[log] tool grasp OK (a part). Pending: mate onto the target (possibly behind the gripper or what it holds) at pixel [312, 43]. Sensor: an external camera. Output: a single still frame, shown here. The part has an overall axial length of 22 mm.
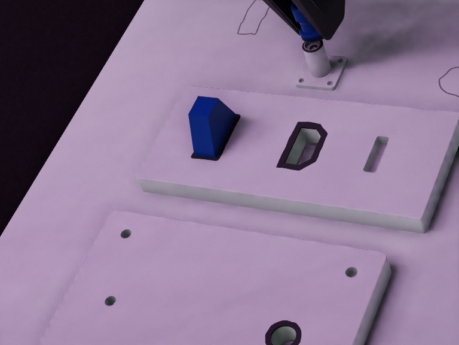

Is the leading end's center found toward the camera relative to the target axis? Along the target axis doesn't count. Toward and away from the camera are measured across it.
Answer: no

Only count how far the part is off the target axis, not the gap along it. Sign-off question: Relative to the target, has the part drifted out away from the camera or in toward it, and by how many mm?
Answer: Out away from the camera, 2.2 mm

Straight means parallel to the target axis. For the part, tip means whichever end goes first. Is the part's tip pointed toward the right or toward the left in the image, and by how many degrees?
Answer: Toward the right, 4°

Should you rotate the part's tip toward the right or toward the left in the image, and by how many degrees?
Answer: Toward the left, 4°

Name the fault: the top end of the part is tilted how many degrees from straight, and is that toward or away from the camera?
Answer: 13 degrees away from the camera

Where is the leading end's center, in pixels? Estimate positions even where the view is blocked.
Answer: (318, 32)

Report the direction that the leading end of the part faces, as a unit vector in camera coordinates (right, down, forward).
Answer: [0.37, 0.76, 0.53]

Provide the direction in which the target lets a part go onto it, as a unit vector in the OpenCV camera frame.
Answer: [0.28, 0.64, 0.71]

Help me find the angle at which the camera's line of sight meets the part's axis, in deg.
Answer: 62

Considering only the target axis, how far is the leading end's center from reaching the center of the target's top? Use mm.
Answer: 2.5 mm

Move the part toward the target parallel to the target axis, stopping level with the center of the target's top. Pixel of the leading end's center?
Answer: (319, 37)
